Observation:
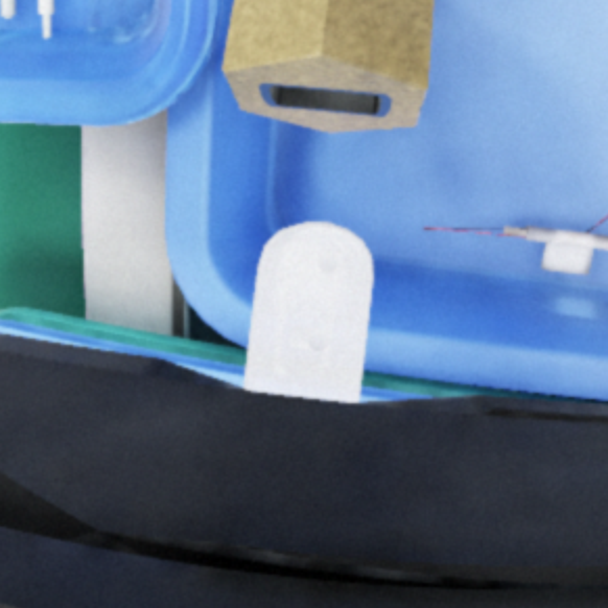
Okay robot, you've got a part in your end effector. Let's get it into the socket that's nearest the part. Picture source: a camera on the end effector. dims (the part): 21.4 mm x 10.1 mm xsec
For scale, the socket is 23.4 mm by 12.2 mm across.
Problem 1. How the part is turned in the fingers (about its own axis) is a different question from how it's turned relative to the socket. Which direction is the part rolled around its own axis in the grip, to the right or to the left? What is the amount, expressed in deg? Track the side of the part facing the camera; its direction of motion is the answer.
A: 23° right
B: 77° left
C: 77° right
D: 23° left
A

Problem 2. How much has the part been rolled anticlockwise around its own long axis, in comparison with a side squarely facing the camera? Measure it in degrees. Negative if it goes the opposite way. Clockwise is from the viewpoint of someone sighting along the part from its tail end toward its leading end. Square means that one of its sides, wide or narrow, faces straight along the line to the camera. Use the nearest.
-24

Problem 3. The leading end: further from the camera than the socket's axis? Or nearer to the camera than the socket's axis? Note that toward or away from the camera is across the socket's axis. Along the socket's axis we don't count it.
Nearer

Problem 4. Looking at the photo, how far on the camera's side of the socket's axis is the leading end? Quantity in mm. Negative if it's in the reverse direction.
7.9

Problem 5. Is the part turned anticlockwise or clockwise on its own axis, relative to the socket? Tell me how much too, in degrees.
Clockwise, 27°

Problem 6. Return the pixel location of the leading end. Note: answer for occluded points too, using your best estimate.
[321, 224]

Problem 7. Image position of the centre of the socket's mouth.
[325, 100]

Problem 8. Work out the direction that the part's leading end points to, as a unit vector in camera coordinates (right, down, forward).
[0.11, -0.99, 0.10]

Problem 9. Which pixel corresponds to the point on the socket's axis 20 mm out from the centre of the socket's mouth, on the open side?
[314, 191]

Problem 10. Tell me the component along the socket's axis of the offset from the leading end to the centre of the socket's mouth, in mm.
28.0 mm

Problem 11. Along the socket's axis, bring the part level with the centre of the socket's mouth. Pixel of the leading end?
[336, 88]

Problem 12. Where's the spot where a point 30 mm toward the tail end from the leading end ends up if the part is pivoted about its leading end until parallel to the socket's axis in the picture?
[302, 380]
